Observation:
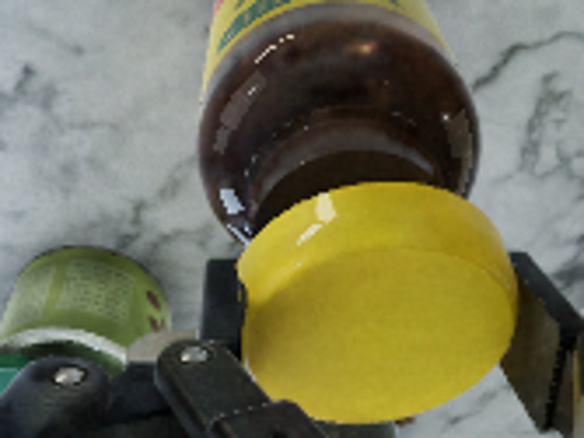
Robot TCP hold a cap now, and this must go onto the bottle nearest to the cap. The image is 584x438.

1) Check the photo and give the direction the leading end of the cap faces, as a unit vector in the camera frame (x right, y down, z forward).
[-0.03, -0.62, 0.78]

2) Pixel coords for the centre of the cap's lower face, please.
(371,289)

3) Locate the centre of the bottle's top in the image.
(354,239)

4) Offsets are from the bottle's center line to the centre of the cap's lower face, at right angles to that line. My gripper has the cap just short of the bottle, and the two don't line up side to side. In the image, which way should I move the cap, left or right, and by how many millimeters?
Left, 1.9 mm

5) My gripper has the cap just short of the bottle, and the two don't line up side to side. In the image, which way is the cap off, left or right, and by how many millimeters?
Right, 1.9 mm

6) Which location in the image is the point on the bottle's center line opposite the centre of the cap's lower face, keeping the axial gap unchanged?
(367,325)

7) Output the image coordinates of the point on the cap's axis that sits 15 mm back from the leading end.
(381,347)

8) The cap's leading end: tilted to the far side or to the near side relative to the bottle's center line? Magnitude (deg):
near side, 7.4°

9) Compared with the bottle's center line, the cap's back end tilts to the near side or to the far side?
far side

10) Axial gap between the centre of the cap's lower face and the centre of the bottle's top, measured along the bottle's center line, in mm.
30.4 mm

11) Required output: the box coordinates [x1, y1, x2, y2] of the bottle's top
[249, 149, 455, 318]

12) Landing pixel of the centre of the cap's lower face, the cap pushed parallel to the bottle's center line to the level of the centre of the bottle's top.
(356,205)

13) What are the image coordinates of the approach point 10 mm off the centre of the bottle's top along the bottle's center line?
(358,265)

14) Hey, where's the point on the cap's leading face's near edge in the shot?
(354,183)

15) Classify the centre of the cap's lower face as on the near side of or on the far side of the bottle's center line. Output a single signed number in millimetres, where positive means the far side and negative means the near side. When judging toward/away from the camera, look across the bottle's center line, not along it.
-9.6

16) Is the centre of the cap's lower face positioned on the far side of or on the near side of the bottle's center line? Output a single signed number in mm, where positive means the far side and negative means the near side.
-9.6

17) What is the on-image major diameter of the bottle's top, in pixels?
206 px

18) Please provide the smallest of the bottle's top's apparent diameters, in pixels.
165 px

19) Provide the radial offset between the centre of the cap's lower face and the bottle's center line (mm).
9.7 mm
